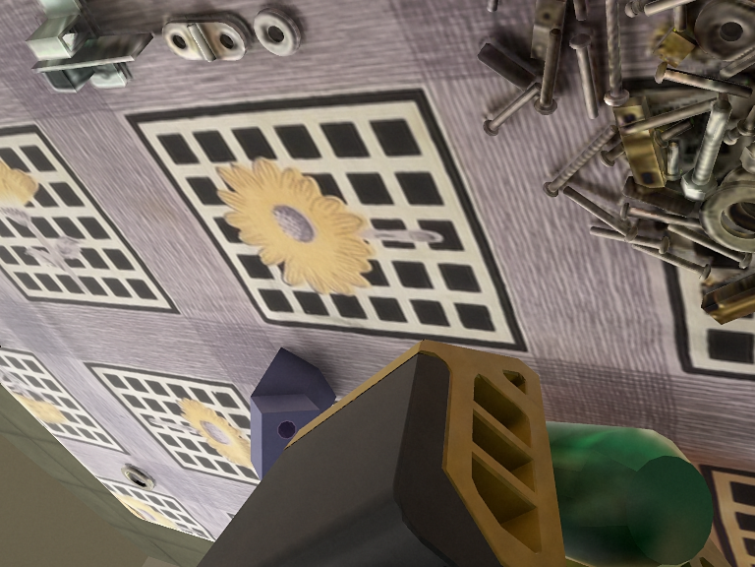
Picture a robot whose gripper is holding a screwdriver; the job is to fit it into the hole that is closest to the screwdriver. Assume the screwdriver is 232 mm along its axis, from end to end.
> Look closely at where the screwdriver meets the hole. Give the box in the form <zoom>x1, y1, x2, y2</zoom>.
<zoom>230, 360, 330, 460</zoom>
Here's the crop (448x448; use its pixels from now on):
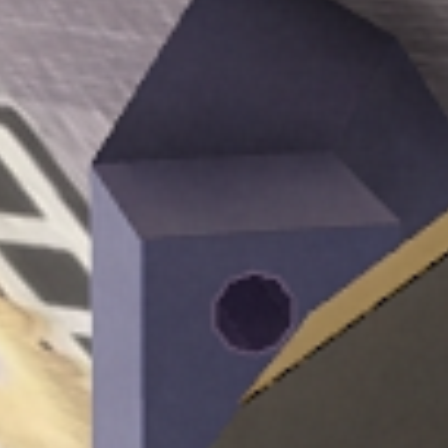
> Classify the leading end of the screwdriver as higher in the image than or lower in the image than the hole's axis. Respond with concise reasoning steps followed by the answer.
Leading end at (316, 324), hole at (253, 313)
Gap along the axis ≈ 16.7 mm
Pushed straight in, it lands at (281, 281)
Its miss has a component of 30.4 px up in the image
Scale that way ≈ 10.34 px/mm
Offset = 30.4 / 10.34 = 2.9 mm
Final answer: Higher
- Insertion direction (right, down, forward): [-0.29, -0.07, 0.96]
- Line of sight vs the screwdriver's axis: 14°
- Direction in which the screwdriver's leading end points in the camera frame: [-0.33, 0.13, 0.94]
